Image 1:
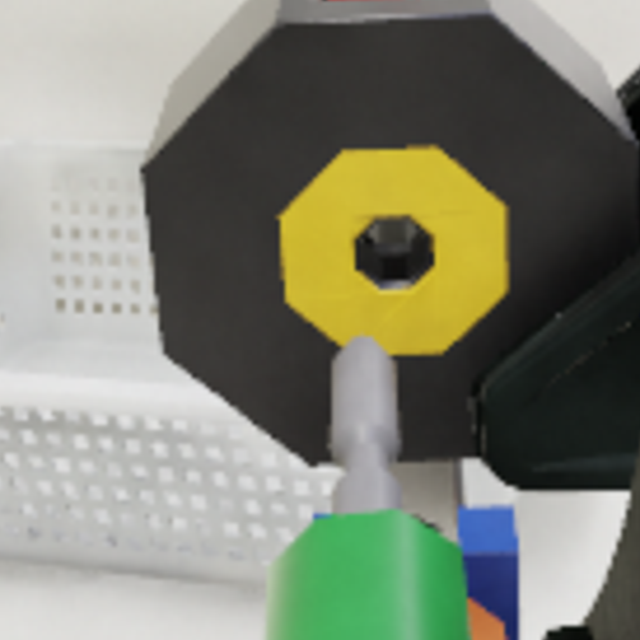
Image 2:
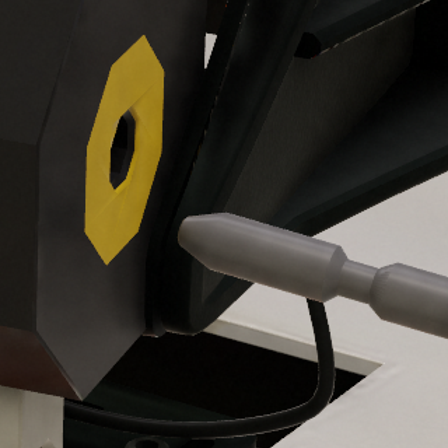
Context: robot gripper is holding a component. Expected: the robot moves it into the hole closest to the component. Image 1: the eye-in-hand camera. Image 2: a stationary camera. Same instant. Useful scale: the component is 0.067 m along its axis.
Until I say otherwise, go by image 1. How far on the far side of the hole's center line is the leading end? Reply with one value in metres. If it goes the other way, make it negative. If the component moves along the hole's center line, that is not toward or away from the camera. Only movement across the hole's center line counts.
0.0061
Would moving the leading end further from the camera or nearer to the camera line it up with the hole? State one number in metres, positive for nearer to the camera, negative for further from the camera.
0.0061
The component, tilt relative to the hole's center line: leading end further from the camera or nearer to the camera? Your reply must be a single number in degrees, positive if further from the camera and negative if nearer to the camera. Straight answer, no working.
-6.8
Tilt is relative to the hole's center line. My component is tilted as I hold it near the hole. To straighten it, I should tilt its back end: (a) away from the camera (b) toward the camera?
b
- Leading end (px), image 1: (362, 346)
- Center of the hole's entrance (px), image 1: (394, 254)
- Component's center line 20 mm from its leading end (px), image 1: (366, 477)
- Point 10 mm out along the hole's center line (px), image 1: (397, 298)
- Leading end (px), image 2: (181, 230)
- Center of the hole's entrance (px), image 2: (124, 149)
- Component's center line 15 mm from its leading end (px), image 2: (320, 270)
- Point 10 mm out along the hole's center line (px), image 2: (216, 165)
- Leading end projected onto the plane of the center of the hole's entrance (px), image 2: (110, 217)
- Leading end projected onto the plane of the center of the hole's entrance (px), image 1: (362, 311)
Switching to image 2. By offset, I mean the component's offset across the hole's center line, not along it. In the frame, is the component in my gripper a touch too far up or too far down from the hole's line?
down
